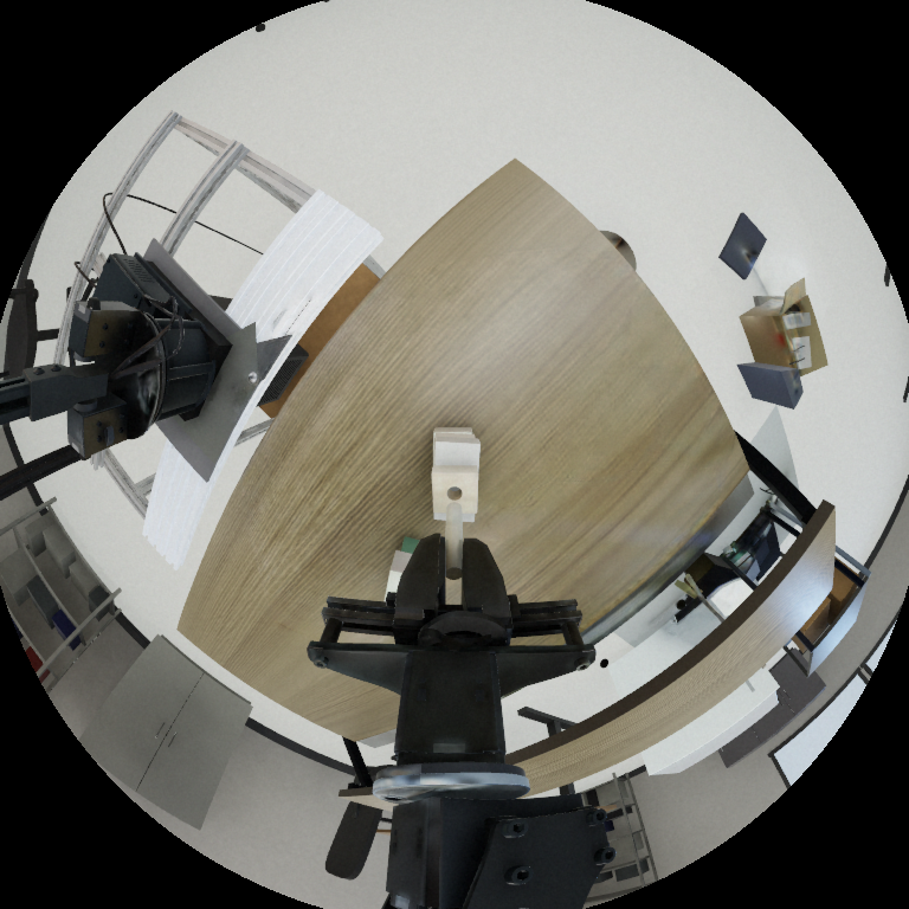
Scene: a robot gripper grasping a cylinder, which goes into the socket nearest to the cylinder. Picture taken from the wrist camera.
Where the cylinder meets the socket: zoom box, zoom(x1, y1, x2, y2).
zoom(410, 440, 530, 560)
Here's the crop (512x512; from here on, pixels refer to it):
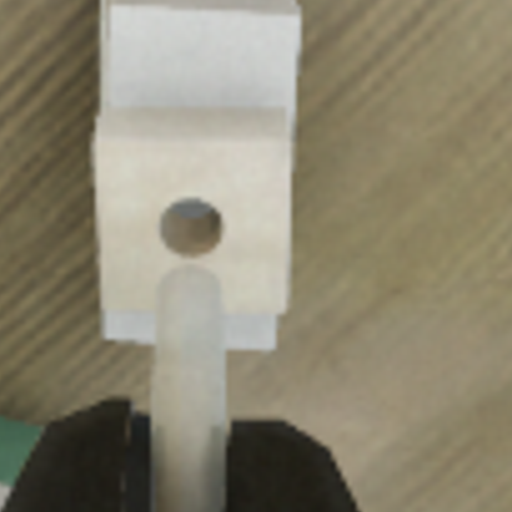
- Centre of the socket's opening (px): (191, 228)
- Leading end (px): (189, 292)
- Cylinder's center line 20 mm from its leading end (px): (189, 391)
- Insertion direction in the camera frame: [0.01, -0.30, 0.95]
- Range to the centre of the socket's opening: 21.3 cm
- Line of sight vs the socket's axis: 25°
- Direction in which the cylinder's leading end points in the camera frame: [0.00, -0.46, 0.89]
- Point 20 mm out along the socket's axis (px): (190, 288)
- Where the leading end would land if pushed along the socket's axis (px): (190, 199)
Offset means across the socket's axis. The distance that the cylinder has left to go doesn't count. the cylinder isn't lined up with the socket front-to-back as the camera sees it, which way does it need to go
back, away from the camera
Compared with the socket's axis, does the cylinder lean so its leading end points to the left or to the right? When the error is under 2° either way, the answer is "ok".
ok
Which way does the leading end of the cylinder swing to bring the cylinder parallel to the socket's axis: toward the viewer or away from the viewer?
Away
